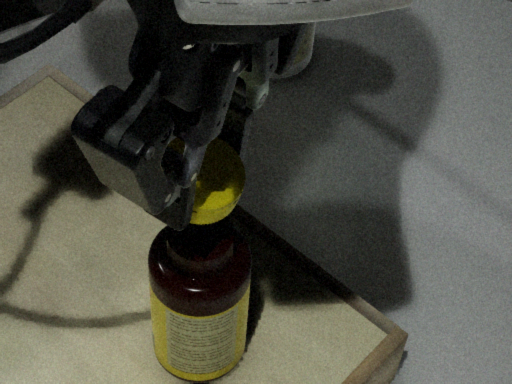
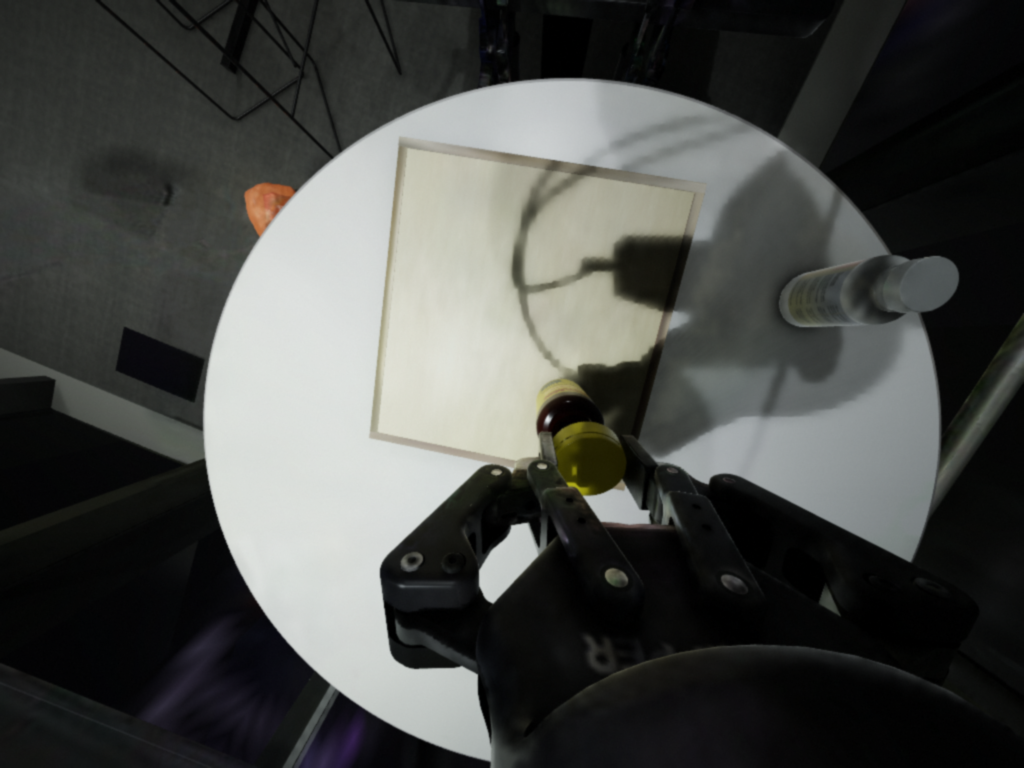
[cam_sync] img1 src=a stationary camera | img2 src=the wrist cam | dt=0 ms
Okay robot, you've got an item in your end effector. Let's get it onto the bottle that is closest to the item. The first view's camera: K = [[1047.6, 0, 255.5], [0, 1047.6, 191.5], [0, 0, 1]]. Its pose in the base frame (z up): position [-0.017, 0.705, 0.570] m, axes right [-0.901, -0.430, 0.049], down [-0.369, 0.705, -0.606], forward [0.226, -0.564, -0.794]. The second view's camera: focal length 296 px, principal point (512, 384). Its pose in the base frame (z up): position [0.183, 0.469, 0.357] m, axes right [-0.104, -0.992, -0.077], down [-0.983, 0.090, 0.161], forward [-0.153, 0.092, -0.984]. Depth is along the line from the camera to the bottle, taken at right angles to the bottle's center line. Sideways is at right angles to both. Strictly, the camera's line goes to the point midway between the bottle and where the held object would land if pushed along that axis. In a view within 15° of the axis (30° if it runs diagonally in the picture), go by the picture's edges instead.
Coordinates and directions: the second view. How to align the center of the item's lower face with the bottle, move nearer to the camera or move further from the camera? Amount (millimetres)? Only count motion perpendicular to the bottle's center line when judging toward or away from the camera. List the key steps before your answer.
The second view: leading end at (584, 451), bottle at (573, 437)
The first view: leading end at (195, 185), bottle at (200, 233)
Let g be the gap along the axis, d the offset away from the second view's camera, and s the offset to the right in the second view
s ≈ 2.7 mm
In the second view it looks 9.1 mm out along the axis: 0.35 g + 0.94 d - 0.02 s = 9.1
In the first view it looks 21.6 mm out along the axis: 0.57 g - 0.14 d + 0.81 s = 21.6
Solving: g = 33.4 mm, d = -2.7 mm
Answer: Further, 2.7 mm
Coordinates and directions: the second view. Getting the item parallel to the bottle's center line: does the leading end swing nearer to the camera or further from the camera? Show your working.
If it were straight, the item would be seen about 24° from end-on
It's seen about 38° from end-on
Its rear end leans 38 - 24 = 14° further from the camera, so its leading end points nearer to the camera
Answer: Further
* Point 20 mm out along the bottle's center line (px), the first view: (200, 208)
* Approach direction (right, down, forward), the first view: [-0.05, 0.61, 0.79]
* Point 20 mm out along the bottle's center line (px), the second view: (578, 448)
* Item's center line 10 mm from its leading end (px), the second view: (587, 463)
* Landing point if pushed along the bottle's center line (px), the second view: (576, 432)
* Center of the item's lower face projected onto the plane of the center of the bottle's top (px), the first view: (195, 228)
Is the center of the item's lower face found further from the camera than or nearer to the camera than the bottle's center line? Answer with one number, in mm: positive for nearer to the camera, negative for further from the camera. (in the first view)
-3.1
